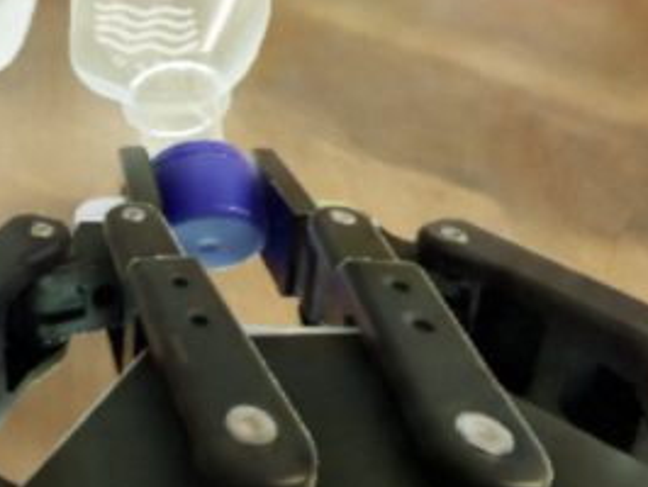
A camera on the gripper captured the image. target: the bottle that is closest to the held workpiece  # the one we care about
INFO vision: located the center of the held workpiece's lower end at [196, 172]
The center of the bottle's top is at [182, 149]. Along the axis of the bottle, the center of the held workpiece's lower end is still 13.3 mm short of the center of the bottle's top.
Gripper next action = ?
Move the held workpiece 3 mm left and 7 mm to the far side. Then guide it straight on.

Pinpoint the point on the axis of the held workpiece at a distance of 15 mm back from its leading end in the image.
[204, 220]

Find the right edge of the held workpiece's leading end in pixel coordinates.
[252, 165]

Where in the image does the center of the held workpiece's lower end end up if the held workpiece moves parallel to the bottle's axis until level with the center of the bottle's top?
[190, 133]
